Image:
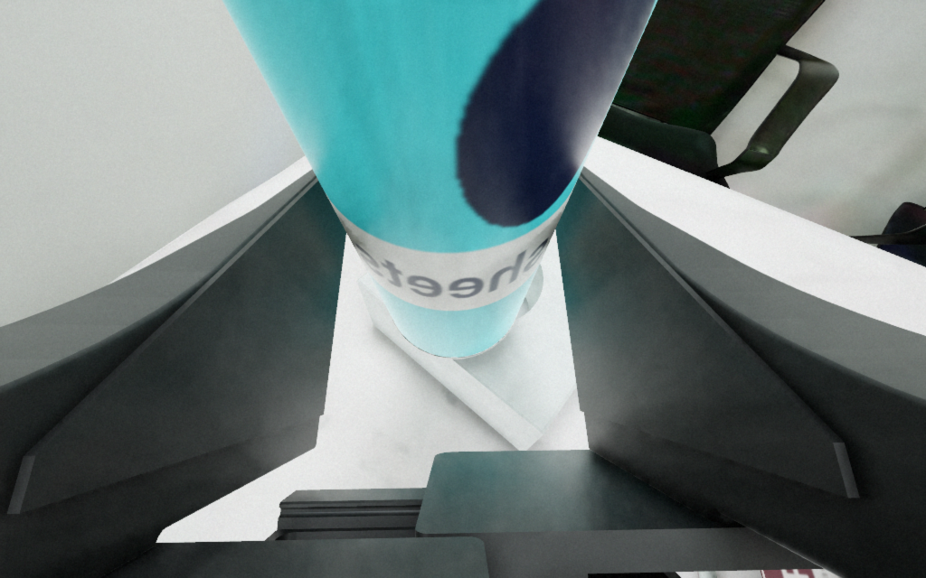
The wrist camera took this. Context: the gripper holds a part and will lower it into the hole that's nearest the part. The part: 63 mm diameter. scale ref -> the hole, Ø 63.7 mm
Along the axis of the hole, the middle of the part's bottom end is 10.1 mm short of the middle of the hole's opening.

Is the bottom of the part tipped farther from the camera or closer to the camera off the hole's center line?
Farther

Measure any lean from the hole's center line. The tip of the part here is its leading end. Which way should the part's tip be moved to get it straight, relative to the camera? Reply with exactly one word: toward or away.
toward

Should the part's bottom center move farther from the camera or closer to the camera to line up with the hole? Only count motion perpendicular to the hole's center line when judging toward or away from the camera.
Farther

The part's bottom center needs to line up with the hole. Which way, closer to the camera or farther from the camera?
Farther

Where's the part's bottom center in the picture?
x=454, y=294

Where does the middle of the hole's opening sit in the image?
x=483, y=272

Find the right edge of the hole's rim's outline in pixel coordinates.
x=543, y=277

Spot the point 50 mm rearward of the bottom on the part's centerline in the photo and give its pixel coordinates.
x=452, y=241

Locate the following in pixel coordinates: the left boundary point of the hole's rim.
x=424, y=267

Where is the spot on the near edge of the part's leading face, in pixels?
x=447, y=359

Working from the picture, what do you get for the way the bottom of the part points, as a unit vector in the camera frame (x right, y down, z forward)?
[-0.01, 0.39, 0.92]

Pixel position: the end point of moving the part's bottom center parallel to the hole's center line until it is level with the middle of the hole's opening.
x=454, y=304

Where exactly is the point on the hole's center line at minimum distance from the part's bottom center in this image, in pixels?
x=485, y=261
